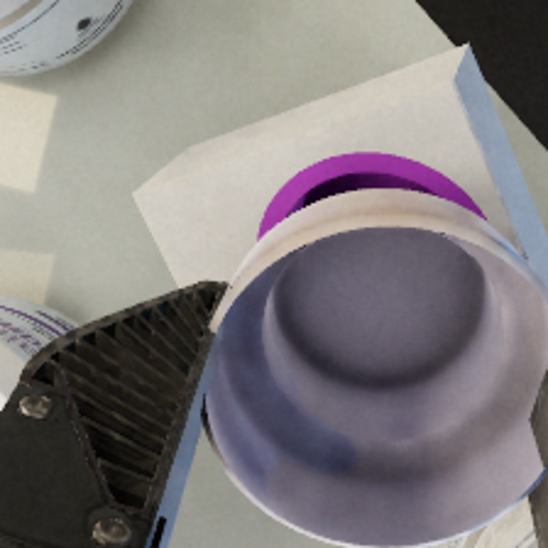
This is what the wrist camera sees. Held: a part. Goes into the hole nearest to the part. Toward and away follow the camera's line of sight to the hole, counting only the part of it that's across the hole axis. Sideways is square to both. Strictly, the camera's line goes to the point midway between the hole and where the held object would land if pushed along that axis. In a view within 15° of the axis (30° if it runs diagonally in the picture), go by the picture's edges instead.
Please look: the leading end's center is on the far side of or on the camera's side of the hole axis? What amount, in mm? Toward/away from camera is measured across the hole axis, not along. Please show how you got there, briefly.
Leading end at [378, 291], hole at [376, 269]
Gap along the axis ≈ 5.3 mm
Pushed straight in, it lands at [383, 280]
Its miss has a component of 7.6 px away from the camera
Scale that way ≈ 3.78 px/mm
Offset = 7.6 / 3.78 = 2.0 mm
So: 2.0 mm to the far side
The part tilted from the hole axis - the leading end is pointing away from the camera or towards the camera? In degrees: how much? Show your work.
Leading end at [378, 291]
50 mm back along its center line: [388, 385]
If it were straight, that would be at [326, 420]
The difference has a component of 49.1 px towards the camera
At about 4.5 px/mm, that's 49.1 / 4.5 = 10.9 mm
Its back end leans asin(10.9 / 50) = 13° that way, so its leading end points away from the camera
So: 13 deg away
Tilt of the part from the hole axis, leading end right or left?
Left
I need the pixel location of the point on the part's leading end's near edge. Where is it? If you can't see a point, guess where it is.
[413, 199]
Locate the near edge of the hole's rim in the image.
[412, 180]
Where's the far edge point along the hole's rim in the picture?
[343, 348]
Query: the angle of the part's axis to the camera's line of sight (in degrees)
19
